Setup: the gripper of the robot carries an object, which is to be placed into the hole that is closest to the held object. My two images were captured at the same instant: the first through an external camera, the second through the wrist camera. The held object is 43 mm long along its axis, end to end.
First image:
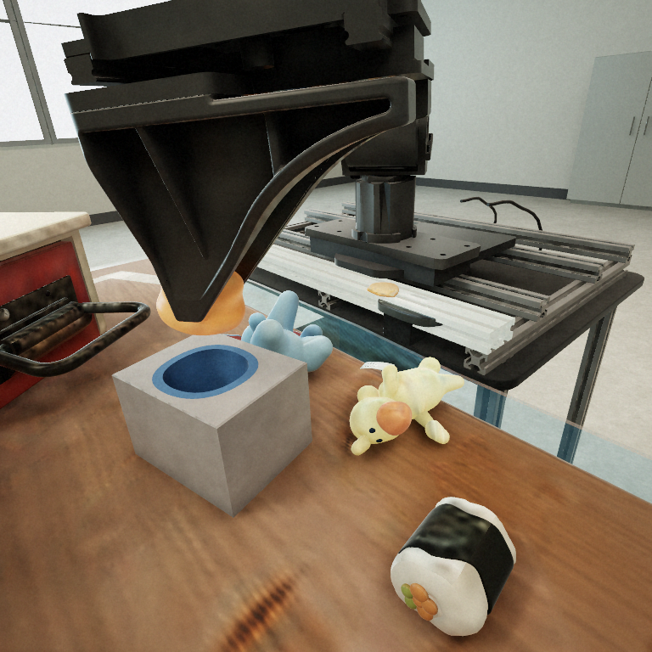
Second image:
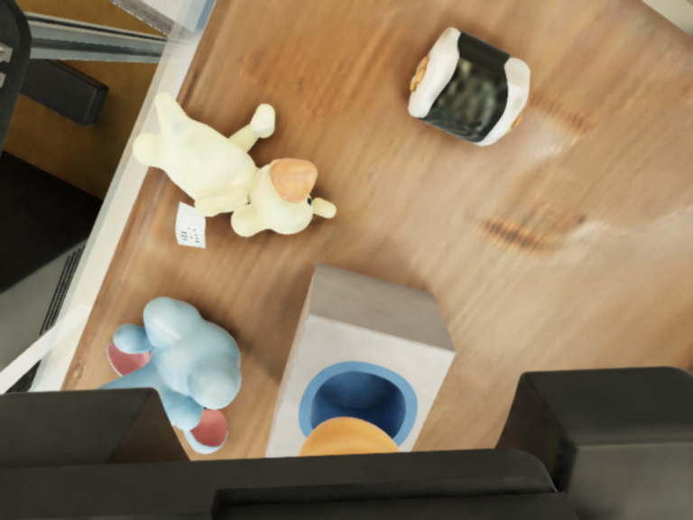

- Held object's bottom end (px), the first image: (202, 315)
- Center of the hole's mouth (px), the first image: (206, 369)
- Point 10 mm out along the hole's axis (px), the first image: (203, 351)
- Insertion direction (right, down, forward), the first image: [0.04, 0.90, 0.44]
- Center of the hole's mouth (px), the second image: (357, 412)
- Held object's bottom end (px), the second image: (348, 464)
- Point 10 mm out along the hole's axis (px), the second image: (358, 430)
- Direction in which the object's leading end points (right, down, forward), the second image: [0.00, -0.16, 0.99]
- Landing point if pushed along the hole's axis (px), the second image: (348, 412)
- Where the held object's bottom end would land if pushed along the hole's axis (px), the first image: (211, 365)
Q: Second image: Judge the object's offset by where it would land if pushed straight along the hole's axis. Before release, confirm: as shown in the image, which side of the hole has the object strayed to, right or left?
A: Left
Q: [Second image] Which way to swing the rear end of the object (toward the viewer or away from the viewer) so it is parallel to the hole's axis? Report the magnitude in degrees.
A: Away, 13.3°
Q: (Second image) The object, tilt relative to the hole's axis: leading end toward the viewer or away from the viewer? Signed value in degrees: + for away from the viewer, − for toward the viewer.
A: 13.3
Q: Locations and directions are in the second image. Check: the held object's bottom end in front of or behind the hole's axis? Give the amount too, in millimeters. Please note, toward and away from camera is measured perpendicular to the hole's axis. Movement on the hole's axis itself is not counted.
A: In front, 0.3 mm
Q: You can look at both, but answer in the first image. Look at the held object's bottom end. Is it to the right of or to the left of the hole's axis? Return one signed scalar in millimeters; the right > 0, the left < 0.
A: 2.5
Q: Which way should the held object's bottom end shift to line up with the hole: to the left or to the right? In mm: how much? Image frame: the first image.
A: Left, 2.5 mm
